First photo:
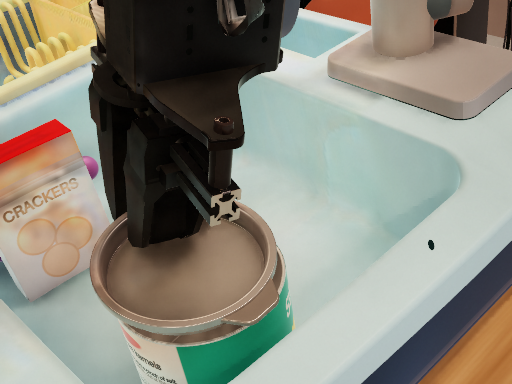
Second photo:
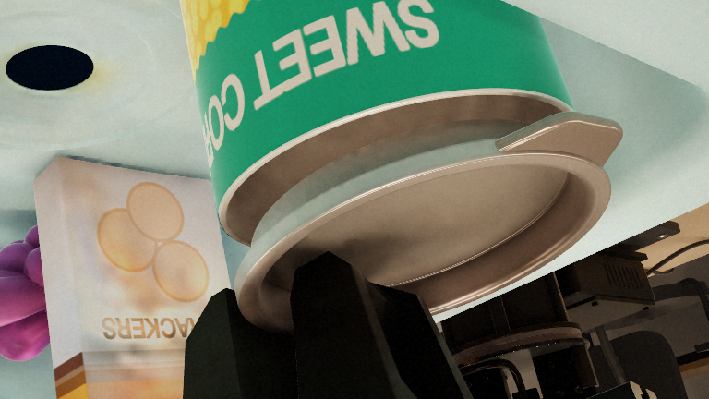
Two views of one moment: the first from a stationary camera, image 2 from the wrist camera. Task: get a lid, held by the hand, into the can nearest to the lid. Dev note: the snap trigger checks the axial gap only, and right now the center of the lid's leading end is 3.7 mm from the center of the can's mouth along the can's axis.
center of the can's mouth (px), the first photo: (198, 277)
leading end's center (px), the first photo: (186, 271)
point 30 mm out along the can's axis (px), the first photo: (180, 209)
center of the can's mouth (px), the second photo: (400, 188)
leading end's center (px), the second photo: (410, 214)
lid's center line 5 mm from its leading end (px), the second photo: (419, 241)
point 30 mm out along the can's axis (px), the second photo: (450, 367)
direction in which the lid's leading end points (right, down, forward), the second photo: [-0.27, -0.86, 0.44]
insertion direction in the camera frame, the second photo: [-0.23, -0.91, 0.36]
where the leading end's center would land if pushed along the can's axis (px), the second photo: (404, 194)
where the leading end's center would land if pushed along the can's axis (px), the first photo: (188, 279)
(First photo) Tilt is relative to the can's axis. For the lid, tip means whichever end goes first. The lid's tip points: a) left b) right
a
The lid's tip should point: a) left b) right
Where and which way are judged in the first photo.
b
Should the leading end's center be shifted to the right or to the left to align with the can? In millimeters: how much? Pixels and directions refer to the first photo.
3.5 mm right
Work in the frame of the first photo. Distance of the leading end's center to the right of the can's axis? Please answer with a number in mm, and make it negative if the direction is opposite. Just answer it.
-3.5
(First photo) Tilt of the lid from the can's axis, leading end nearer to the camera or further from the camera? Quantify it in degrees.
4 deg further
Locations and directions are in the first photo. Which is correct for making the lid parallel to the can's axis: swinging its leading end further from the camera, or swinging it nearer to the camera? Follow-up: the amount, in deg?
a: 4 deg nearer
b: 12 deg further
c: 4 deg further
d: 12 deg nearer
a
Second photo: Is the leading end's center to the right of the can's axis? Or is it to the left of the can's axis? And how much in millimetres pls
0.4 mm right
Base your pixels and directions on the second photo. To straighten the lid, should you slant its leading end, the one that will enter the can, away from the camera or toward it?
toward
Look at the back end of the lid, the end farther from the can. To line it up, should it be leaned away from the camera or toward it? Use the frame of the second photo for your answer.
Away
